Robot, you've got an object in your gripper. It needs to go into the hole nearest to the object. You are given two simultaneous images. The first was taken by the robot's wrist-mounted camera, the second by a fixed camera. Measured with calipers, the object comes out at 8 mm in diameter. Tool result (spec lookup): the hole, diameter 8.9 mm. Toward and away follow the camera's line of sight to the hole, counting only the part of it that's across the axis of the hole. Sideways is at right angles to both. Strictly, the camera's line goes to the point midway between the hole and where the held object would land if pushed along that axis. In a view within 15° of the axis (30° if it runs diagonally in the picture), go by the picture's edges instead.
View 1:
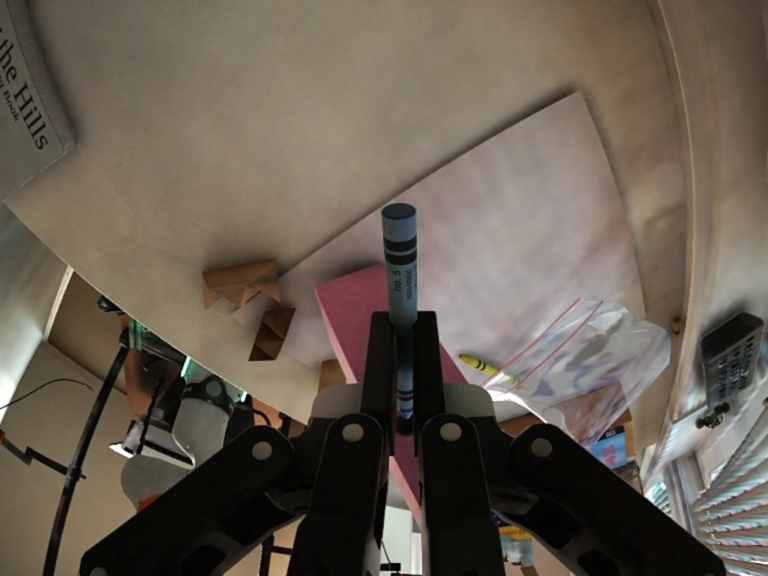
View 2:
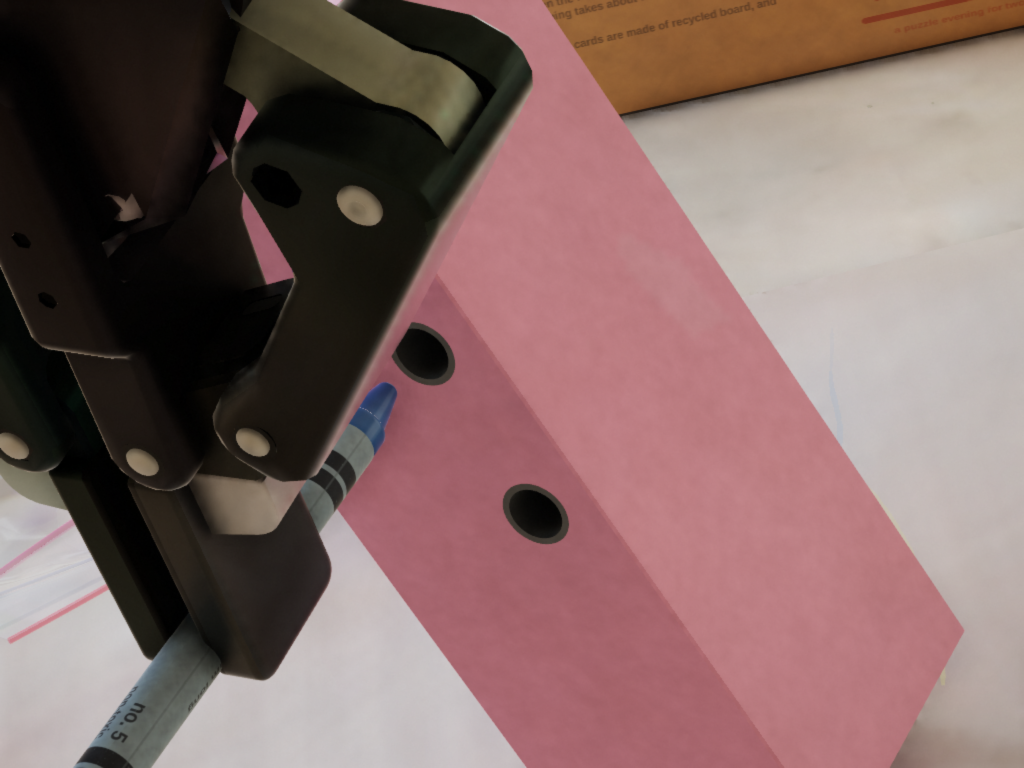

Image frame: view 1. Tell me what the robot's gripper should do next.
Swing the object's back end 5.3 deg towards the camera, pivoting on its leading end. Then slide it straight in.
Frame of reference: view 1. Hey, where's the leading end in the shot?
(406, 416)
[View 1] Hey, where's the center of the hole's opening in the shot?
(406, 424)
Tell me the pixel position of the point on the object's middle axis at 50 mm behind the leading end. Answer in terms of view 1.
(403, 334)
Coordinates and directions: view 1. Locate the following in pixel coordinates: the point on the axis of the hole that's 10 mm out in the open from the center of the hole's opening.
(406, 415)
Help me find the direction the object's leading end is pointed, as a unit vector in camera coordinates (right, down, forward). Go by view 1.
[0.06, 0.77, 0.64]
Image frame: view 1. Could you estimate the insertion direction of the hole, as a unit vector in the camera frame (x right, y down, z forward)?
[0.07, 0.70, 0.71]
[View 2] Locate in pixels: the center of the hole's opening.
(421, 354)
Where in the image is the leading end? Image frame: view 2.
(390, 387)
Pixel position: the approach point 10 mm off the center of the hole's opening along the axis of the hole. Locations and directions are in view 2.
(389, 390)
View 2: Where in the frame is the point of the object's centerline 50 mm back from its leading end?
(222, 617)
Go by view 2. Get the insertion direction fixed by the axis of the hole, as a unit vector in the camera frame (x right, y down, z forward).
[0.44, -0.54, 0.72]
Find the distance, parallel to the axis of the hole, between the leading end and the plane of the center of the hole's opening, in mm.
9 mm
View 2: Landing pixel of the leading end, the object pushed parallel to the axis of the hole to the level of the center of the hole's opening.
(420, 352)
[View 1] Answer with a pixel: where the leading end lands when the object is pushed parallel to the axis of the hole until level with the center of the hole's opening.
(406, 425)
